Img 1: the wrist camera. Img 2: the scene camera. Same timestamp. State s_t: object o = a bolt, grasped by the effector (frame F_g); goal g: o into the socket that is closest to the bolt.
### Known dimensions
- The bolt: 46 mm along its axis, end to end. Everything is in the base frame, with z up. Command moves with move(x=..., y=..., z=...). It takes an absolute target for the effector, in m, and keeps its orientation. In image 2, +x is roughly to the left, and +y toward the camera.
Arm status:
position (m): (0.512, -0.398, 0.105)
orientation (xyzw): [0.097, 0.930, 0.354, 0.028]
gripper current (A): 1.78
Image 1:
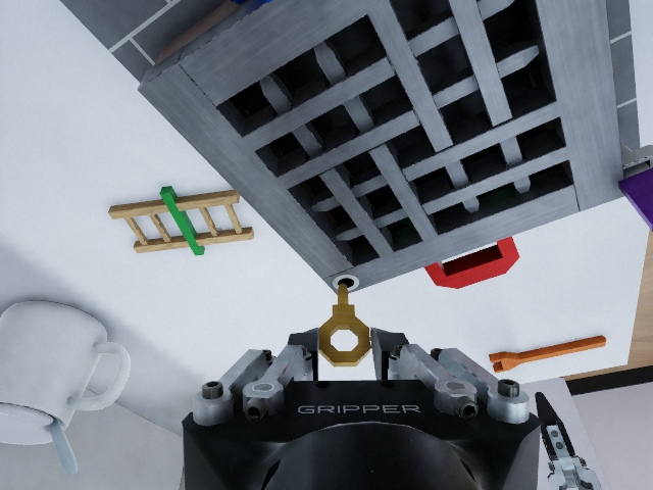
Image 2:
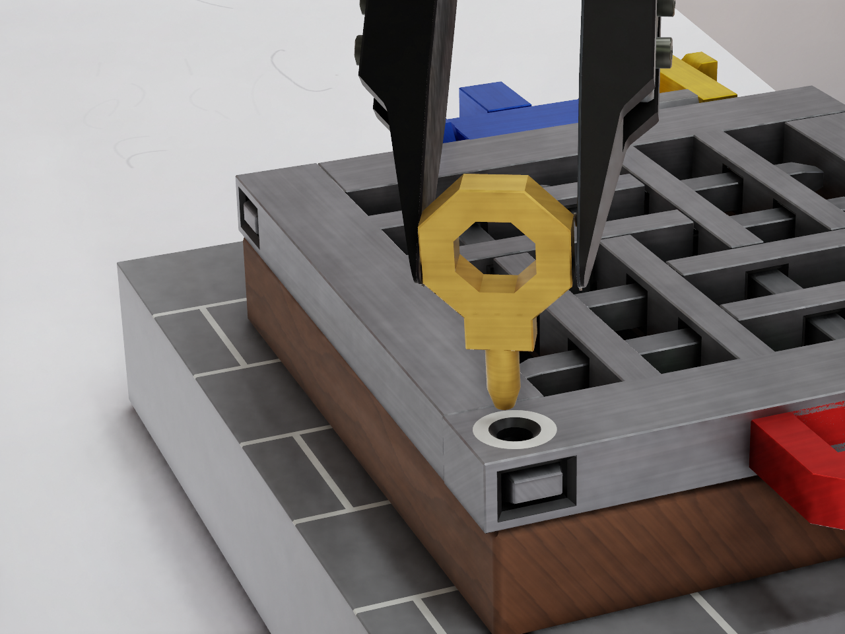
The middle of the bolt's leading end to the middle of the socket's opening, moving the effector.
move(x=0.510, y=-0.395, z=0.102)

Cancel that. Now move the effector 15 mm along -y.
move(x=0.512, y=-0.413, z=0.105)
